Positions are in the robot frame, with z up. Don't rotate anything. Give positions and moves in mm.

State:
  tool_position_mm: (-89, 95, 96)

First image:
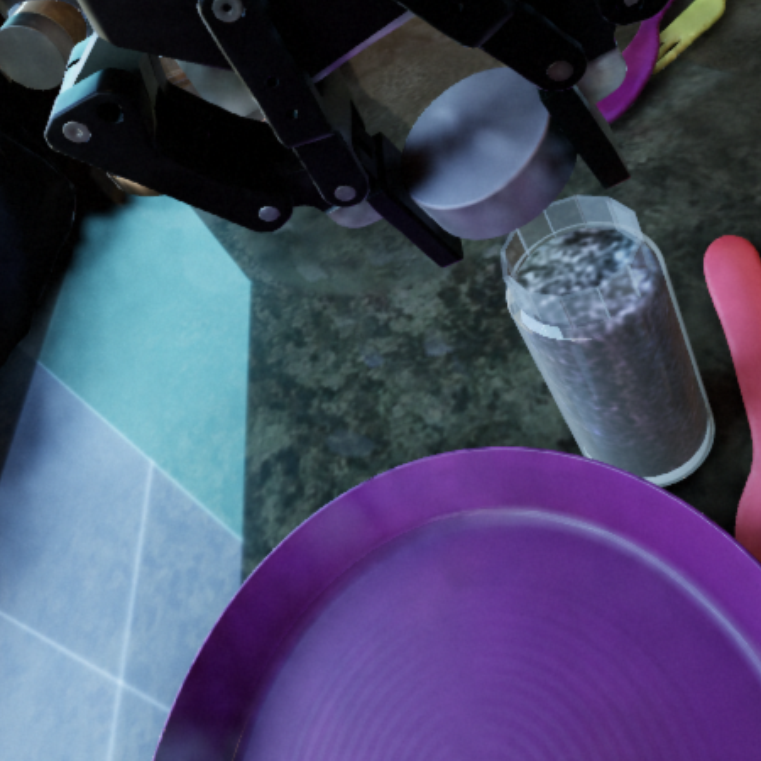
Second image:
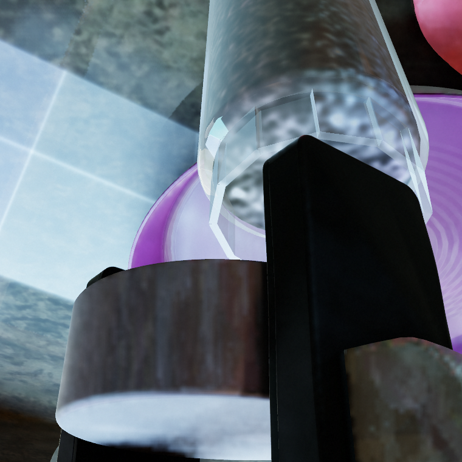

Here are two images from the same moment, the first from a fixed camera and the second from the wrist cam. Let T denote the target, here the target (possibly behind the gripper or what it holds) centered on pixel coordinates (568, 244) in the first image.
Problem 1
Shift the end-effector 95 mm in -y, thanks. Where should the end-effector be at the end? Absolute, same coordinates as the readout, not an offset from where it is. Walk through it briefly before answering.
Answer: Now at (-89, 95, 96)
Move by (0, -95, 0)
x: -89 + 0 = -89
y: 95 - 95 = 0
z: 96 + 0 = 96
Answer: (-89, 0, 96)
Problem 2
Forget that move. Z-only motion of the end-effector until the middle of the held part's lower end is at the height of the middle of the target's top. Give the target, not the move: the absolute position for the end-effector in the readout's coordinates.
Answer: (-89, 95, 75)
